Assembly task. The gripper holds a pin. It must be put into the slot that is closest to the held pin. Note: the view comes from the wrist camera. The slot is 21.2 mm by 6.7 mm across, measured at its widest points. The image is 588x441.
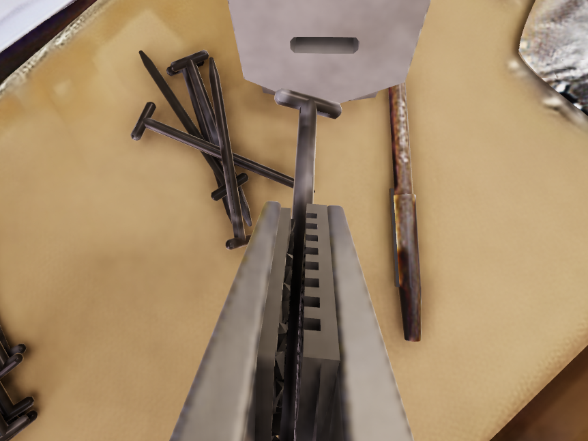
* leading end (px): (308, 97)
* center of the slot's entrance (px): (324, 45)
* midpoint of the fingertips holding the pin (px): (300, 254)
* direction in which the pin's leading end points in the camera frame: [0.09, -0.88, 0.46]
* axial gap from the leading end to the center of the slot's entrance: 2.1 cm
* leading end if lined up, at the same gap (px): (321, 98)
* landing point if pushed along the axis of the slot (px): (312, 45)
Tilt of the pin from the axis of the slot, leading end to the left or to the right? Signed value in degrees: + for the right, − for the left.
-1
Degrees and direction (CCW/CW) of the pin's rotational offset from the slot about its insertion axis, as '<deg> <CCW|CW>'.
21 CW
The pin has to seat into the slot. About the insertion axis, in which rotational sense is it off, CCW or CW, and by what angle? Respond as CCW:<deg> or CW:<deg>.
CW:21
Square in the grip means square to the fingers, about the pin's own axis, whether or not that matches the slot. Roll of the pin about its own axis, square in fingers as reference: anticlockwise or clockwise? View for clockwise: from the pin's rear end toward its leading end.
clockwise
